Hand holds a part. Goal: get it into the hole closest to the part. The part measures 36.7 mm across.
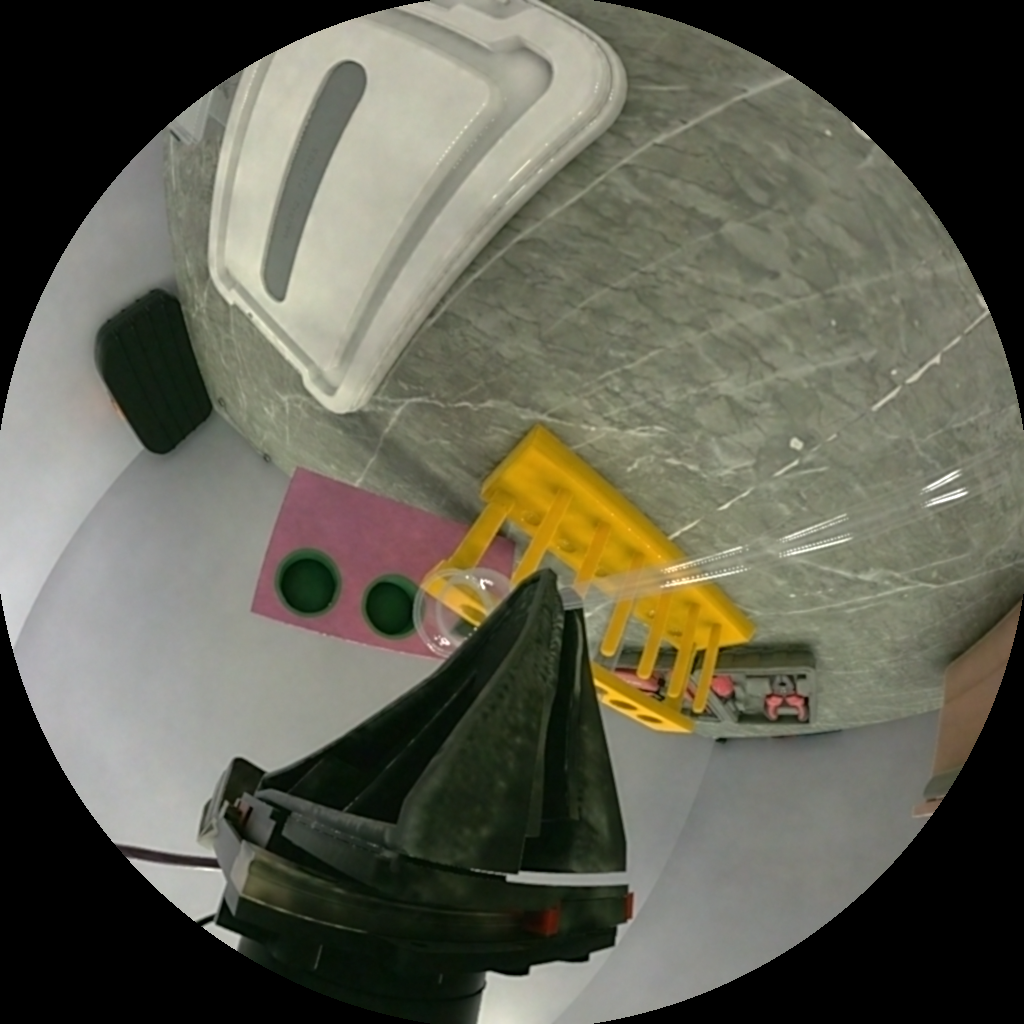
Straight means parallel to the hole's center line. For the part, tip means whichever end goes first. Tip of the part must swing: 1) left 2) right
2
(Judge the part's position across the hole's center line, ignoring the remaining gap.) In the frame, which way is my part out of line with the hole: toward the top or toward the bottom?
bottom
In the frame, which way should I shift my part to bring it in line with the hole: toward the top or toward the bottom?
top
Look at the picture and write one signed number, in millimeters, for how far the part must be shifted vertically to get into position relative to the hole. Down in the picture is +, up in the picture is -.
-9.0 mm
